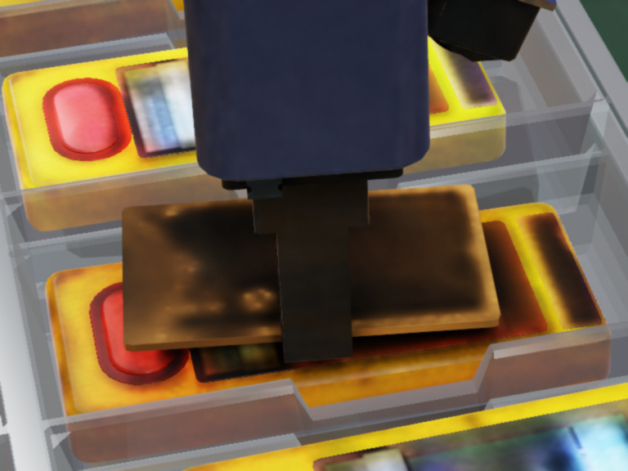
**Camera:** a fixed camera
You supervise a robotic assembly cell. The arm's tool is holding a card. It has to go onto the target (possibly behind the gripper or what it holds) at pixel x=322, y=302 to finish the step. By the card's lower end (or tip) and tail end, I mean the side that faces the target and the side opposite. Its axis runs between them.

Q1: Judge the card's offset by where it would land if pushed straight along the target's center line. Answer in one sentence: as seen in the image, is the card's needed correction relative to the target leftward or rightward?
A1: Its needed correction is rightward.
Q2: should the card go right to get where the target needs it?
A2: yes
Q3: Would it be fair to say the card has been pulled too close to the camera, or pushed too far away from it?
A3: pushed
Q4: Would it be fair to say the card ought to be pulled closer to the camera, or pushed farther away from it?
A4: pulled
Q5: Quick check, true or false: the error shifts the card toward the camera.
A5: False
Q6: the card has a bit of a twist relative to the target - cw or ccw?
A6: cw
